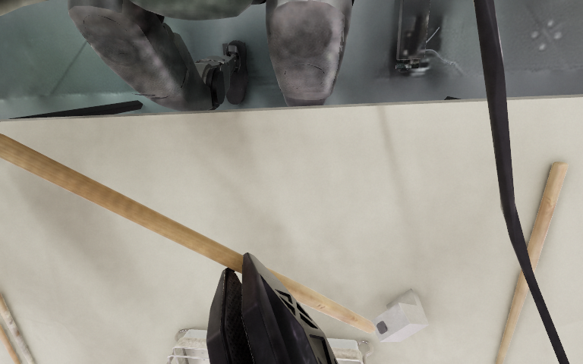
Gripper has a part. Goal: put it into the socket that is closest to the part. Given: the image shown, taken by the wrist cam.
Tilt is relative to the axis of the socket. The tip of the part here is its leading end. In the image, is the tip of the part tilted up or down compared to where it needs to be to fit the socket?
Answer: down

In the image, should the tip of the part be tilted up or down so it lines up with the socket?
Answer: up

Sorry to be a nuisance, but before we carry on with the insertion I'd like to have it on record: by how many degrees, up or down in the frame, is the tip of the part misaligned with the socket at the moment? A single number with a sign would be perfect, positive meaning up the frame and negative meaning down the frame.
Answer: -8°

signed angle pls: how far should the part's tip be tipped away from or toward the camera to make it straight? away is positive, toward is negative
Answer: -12°
